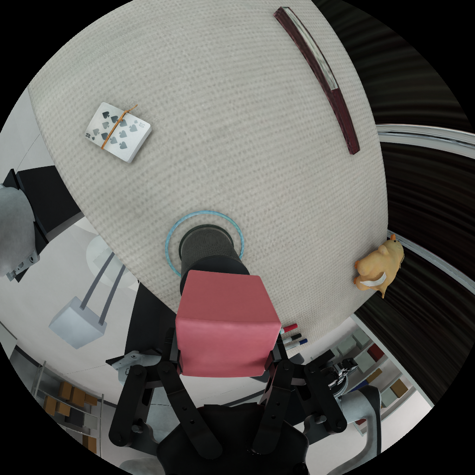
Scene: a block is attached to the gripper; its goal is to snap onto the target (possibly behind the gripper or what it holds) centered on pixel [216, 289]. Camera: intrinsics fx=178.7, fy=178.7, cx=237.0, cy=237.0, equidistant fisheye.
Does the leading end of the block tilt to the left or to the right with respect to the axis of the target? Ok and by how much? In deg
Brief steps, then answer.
Leading end at [222, 302]
50 mm back along its center line: [225, 340]
If it were straight, that would be at [235, 342]
The difference has a component of 8.9 px to the left
At about 1.25 px/mm, that's 8.9 / 1.25 = 7.1 mm
Its back end leans asin(7.1 / 50) = 8° that way, so its leading end points to the right
So: 8 degrees right

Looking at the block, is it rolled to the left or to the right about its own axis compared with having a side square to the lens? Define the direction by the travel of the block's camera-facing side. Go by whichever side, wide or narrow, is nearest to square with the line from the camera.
right

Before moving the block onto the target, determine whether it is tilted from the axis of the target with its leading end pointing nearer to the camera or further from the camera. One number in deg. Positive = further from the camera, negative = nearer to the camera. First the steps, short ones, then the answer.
If it were straight, the block would be seen about 46° from end-on
It's seen about 38° from end-on
Its back end leans 46 - 38 = 8° nearer to the camera, so its leading end points further from the camera
So: 8

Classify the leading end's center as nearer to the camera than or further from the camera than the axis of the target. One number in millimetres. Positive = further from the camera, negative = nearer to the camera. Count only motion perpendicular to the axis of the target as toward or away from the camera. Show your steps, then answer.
Leading end at [222, 302], target at [216, 289]
Gap along the axis ≈ 29.1 mm
Pushed straight on, it lands at [217, 285]
Its miss has a component of 3.7 px nearer to the camera
Scale that way ≈ 0.66 px/mm
Offset = 3.7 / 0.66 = 5.6 mm
So: -5.6

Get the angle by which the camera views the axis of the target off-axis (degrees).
41

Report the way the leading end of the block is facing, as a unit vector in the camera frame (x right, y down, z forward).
[-0.11, -0.30, 0.95]
